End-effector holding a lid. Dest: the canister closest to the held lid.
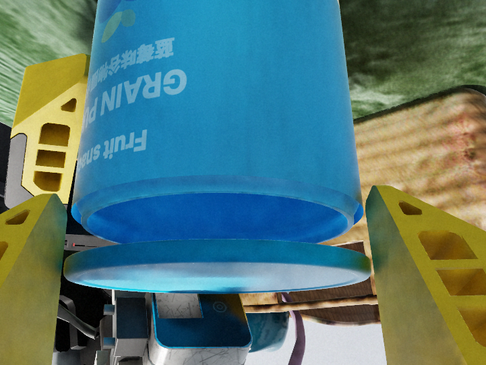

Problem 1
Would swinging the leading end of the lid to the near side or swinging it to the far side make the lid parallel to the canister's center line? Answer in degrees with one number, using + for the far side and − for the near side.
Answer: 1
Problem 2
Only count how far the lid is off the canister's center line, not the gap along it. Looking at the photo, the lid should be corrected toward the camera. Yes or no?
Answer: Yes
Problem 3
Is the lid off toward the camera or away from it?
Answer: away
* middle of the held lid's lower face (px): (218, 265)
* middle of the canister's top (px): (217, 230)
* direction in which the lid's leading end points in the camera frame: [0.00, -0.93, 0.38]
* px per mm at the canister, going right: 3.0
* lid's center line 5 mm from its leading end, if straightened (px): (218, 280)
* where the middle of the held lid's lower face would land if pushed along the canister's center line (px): (218, 235)
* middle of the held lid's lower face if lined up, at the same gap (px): (217, 262)
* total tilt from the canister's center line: 1°
